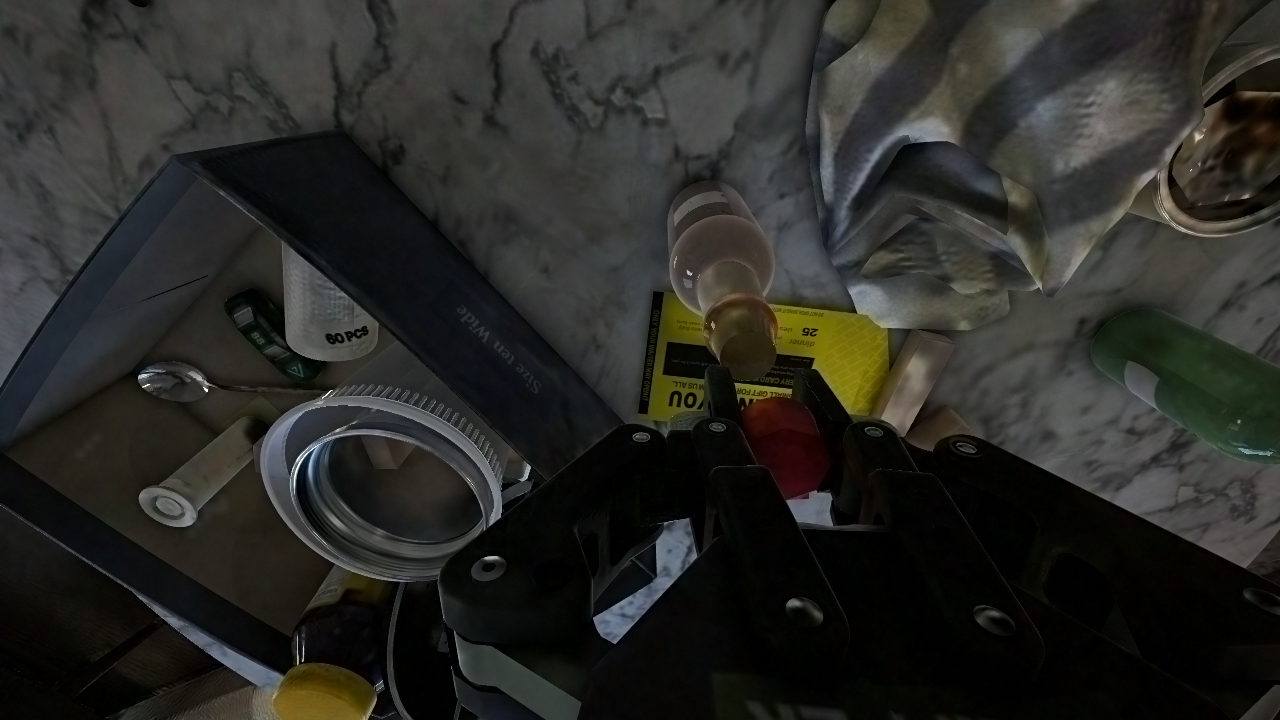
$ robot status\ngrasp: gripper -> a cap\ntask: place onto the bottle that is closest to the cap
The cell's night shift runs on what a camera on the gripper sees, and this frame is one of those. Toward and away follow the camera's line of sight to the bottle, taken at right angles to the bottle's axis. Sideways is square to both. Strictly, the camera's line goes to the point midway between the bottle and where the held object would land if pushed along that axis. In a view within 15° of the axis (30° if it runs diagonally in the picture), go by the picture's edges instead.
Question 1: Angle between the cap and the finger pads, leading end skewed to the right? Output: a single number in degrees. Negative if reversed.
0

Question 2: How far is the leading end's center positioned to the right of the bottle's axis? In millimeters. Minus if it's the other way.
1

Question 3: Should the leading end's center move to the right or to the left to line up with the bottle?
Left

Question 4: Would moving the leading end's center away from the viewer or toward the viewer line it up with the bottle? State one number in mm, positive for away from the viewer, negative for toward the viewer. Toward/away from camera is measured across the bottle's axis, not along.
-9

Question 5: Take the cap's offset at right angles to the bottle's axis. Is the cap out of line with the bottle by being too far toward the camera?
No
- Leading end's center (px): (773, 432)
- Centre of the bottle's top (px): (748, 357)
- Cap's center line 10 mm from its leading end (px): (780, 455)
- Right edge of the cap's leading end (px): (815, 421)
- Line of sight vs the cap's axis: 38°
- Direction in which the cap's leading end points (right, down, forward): [0.04, -0.48, 0.88]
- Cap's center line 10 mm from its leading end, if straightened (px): (780, 455)
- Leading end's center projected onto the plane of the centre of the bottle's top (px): (756, 378)
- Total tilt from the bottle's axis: 1°
